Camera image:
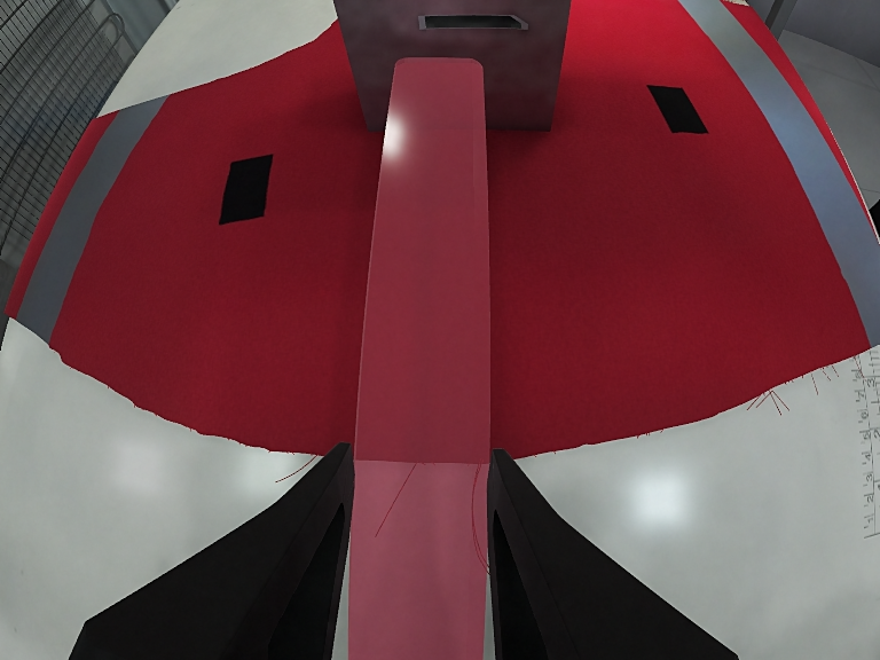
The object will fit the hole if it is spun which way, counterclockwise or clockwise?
counterclockwise
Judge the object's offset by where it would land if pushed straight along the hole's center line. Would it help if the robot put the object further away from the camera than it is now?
No
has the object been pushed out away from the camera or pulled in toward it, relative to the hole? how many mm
pushed out away from the camera, 14.9 mm
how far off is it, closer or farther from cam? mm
farther, 14.9 mm
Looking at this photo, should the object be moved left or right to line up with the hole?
It should be moved right.
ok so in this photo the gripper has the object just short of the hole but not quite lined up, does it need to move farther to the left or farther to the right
farther to the right
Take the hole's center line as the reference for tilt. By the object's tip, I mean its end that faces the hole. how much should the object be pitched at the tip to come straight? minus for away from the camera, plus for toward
-2°
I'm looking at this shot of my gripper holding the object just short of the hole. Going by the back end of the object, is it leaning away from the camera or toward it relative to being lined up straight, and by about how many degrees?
Away from the camera, 2°
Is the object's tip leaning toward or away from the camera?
It's leaning toward the camera.
